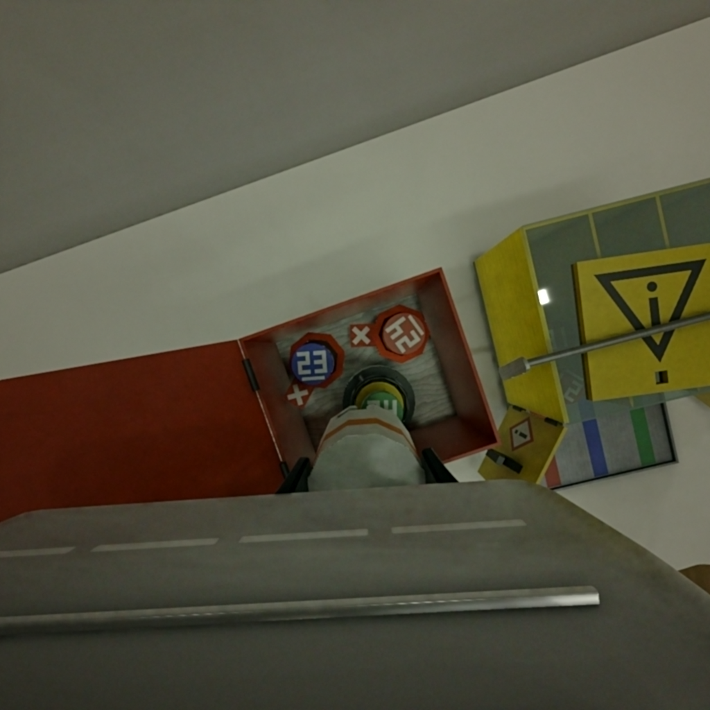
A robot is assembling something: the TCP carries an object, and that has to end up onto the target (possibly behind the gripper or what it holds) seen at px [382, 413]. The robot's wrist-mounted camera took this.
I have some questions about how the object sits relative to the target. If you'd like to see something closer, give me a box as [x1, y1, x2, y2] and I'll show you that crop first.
[260, 330, 440, 510]
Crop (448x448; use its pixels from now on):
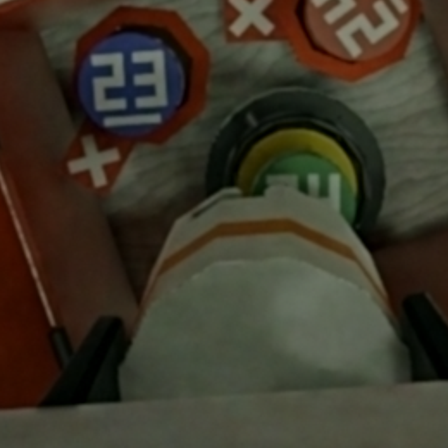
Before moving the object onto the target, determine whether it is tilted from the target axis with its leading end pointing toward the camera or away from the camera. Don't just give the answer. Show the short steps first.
Leading end at [262, 290]
30 mm back along its center line: [264, 350]
If it were straight, that would be at [266, 338]
The difference has a component of 11.6 px away from the camera
At about 4.11 px/mm, that's 11.6 / 4.11 = 2.8 mm
Its back end leans asin(2.8 / 30) = 5° that way, so its leading end points toward the camera
Answer: Toward
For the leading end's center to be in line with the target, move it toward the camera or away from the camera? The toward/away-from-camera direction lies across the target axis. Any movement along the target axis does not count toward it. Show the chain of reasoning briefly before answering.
Leading end at [262, 290], target at [303, 206]
Gap along the axis ≈ 19.0 mm
Pushed straight on, it lands at [261, 267]
Its miss has a component of 52.7 px away from the camera
Scale that way ≈ 3.15 px/mm
Offset = 52.7 / 3.15 = 16.7 mm
Answer: Toward
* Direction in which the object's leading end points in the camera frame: [0.03, -0.13, 0.99]
